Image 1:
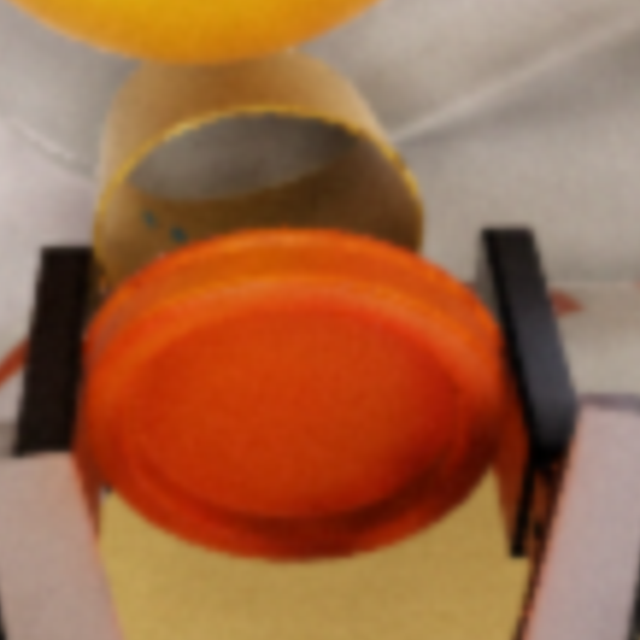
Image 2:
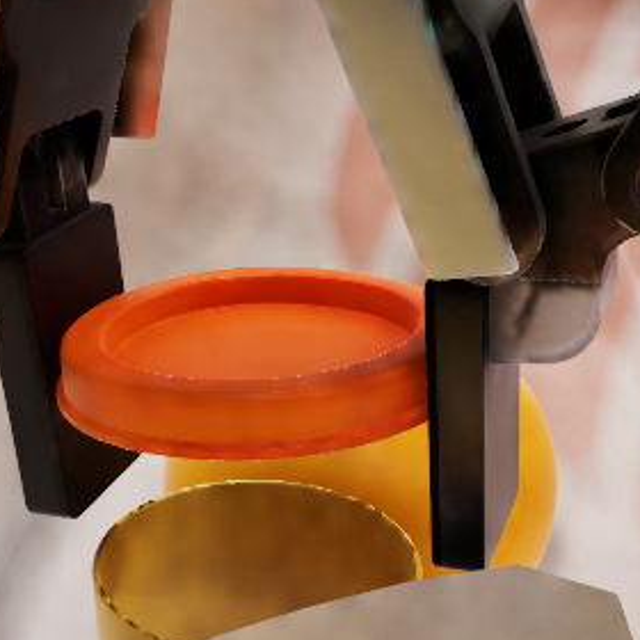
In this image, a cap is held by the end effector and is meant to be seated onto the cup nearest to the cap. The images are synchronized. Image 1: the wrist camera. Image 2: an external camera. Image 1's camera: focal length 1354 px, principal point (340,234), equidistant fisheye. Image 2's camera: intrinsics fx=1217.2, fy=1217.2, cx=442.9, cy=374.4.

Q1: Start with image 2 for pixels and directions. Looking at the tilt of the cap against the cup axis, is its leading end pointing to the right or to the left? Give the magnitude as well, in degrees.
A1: right, 6 degrees

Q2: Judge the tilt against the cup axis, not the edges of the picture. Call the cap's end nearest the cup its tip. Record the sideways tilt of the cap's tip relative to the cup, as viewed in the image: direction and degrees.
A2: Right, 6°

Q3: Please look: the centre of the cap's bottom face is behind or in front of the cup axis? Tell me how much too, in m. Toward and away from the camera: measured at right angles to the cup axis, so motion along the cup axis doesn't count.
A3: in front, 0.001 m

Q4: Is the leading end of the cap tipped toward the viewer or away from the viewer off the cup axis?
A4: toward

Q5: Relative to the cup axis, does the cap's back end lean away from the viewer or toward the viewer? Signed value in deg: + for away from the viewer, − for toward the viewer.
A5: +4

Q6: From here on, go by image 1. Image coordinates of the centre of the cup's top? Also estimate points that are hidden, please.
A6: (262,242)

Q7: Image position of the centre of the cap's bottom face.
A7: (294,389)

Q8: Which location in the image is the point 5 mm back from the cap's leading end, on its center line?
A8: (295,419)

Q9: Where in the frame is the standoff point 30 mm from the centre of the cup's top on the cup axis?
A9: (290,398)

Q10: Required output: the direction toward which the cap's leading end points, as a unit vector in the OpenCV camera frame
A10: [-0.04, -0.62, 0.79]

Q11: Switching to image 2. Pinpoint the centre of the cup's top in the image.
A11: (260,558)

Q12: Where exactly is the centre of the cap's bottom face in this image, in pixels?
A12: (267,377)

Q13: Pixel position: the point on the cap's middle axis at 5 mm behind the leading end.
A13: (263,341)

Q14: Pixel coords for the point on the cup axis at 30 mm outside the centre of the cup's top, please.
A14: (263,361)

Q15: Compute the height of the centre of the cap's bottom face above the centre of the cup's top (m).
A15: 0.028 m

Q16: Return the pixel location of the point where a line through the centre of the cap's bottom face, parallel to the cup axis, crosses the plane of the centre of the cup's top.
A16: (264,561)

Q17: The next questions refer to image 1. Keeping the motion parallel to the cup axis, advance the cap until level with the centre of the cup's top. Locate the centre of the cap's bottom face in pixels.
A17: (267,244)

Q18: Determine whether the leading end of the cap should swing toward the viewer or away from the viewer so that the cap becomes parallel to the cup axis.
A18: toward
